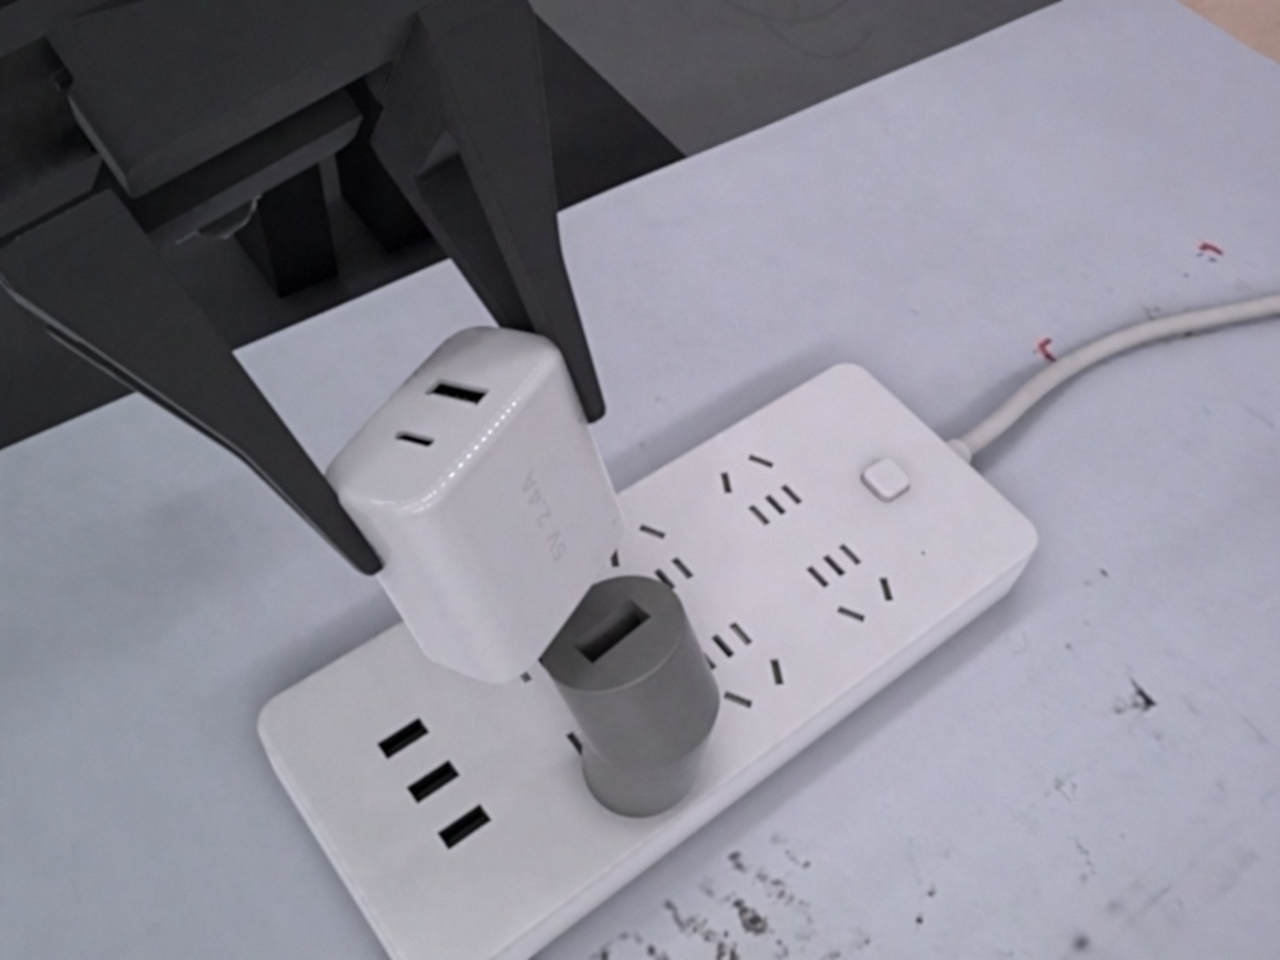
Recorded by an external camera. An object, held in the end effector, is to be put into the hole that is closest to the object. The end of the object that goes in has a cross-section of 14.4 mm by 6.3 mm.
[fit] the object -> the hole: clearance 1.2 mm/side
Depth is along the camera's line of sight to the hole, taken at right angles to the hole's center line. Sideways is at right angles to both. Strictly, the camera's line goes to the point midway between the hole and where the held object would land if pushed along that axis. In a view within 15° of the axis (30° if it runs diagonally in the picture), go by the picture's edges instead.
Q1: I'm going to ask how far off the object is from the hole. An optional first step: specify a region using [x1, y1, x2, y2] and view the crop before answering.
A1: [390, 450, 670, 730]
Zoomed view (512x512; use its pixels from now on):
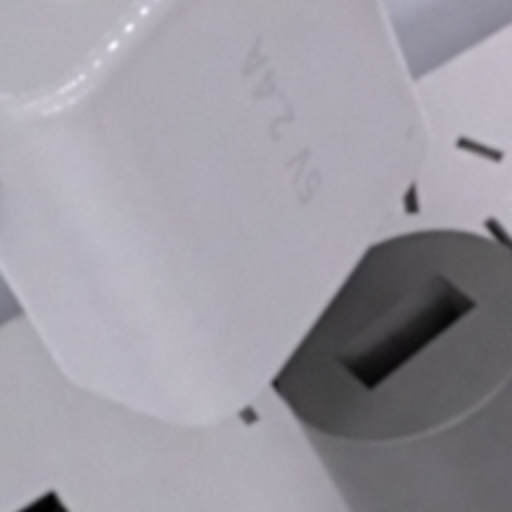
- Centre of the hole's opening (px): [404, 330]
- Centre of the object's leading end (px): [293, 333]
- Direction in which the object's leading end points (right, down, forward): [0.25, 0.69, 0.68]
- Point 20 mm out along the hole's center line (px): [348, 218]
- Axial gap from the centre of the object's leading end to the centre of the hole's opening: 5 mm
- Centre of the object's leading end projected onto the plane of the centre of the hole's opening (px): [306, 357]
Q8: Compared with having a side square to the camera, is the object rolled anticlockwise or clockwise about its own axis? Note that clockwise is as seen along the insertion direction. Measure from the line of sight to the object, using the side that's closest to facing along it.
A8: Anticlockwise
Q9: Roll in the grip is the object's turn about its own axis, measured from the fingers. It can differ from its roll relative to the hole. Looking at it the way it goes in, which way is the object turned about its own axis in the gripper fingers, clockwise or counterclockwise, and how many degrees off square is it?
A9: 22° counterclockwise
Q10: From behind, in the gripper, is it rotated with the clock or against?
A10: against
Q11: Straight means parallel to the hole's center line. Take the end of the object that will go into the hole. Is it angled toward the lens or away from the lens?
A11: Away from the lens
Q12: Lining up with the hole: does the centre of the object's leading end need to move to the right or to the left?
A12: Right
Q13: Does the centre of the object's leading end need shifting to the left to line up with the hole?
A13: No
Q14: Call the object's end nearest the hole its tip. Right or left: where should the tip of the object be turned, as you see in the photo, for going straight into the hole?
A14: right
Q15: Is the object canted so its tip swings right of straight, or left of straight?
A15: Left
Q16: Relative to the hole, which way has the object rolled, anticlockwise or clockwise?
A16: Anticlockwise
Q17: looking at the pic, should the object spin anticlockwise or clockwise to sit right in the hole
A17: clockwise
